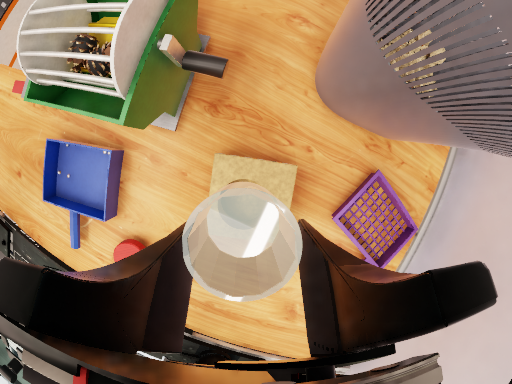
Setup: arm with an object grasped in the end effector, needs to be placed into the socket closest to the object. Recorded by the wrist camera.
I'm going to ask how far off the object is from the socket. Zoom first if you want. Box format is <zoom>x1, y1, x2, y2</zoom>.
<zoom>150, 140, 320, 310</zoom>
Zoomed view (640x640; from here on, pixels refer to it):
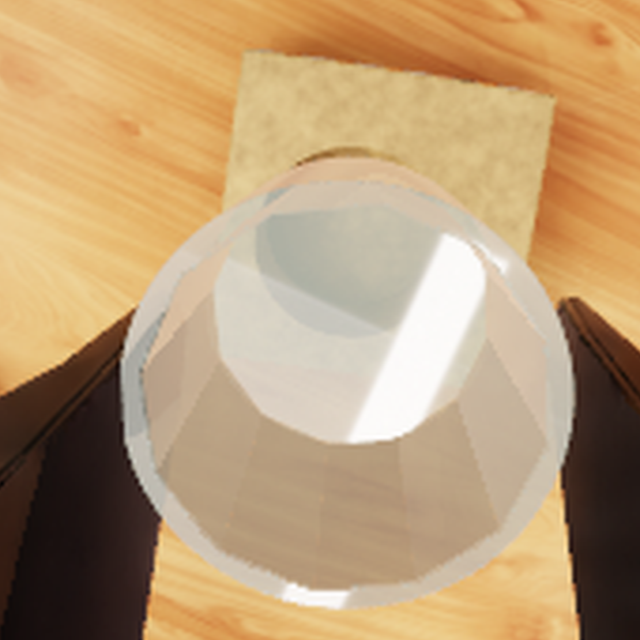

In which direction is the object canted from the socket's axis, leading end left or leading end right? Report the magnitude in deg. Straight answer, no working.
Right, 1°

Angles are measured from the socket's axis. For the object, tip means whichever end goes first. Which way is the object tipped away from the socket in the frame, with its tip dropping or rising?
dropping

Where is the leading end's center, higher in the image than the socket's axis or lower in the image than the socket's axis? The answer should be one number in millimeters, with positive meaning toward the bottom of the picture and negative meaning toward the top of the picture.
-11.5

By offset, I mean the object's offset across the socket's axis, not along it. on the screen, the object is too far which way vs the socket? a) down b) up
b

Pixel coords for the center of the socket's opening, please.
(352,244)

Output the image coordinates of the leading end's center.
(350,305)

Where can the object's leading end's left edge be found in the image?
(204,305)

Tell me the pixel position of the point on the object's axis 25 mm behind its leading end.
(349,335)

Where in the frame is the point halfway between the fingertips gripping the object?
(349,286)

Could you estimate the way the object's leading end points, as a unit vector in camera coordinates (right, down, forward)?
[-0.04, -0.09, 1.00]

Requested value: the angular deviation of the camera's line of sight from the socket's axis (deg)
13°

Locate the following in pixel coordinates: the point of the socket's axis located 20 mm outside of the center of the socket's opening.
(352,258)
